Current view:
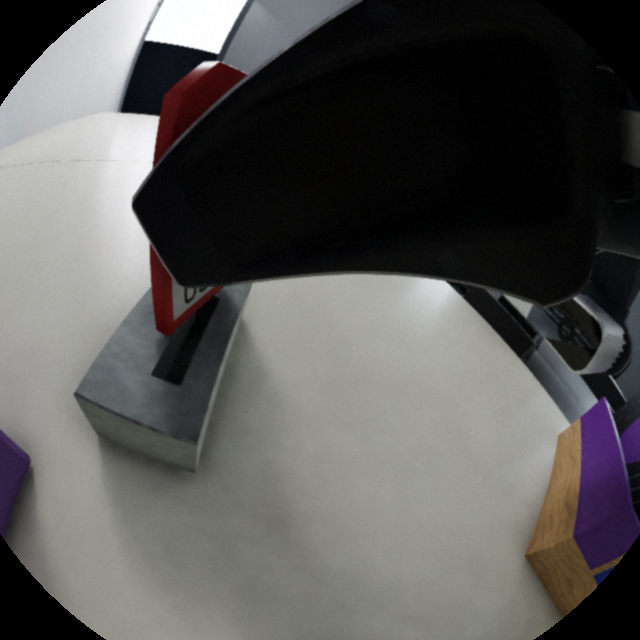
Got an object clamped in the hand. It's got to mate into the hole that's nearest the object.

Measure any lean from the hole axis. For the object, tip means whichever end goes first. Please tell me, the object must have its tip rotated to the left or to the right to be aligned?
To the left.
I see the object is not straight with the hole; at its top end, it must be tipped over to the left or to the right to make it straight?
It must be tipped to the right.
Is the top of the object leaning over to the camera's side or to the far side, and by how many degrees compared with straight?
To the far side, 2.1 degrees.
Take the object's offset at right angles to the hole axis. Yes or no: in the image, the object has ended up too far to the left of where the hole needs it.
No
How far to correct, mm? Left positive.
1.2 mm
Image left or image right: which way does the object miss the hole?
Image right
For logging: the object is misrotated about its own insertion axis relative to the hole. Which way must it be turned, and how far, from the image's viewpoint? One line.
counterclockwise 15.3 degrees
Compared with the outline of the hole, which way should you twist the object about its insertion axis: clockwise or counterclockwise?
Twist it counterclockwise.
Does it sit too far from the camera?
Yes.
